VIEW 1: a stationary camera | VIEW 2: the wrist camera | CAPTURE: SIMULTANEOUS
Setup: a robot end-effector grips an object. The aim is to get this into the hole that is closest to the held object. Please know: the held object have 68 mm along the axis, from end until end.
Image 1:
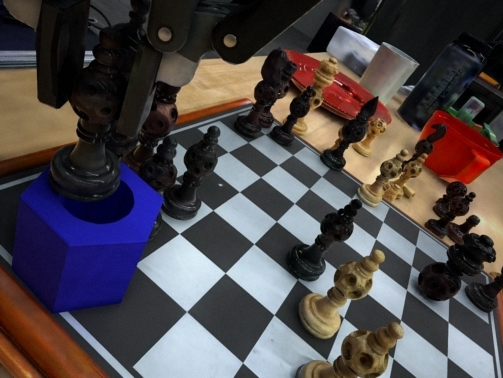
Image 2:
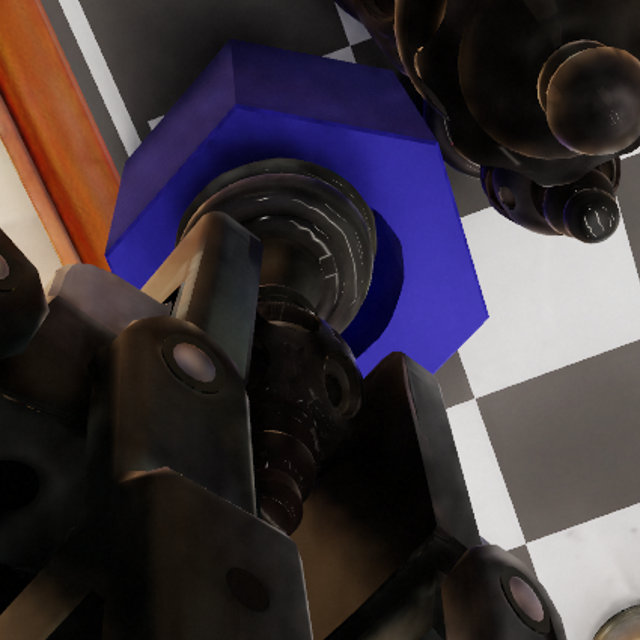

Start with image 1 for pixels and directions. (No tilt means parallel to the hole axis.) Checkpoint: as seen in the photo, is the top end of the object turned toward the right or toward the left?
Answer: left
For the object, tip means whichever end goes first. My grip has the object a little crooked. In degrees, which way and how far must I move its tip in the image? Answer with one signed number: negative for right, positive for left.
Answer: 3°
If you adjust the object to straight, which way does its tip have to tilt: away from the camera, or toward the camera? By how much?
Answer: Toward the camera, 3 degrees
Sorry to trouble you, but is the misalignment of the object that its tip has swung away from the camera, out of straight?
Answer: Yes
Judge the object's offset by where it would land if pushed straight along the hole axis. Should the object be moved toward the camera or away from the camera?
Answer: toward the camera
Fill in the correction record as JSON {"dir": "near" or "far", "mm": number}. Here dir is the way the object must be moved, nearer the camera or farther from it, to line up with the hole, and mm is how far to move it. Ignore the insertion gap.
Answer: {"dir": "near", "mm": 4.9}
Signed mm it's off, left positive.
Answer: 7.1 mm
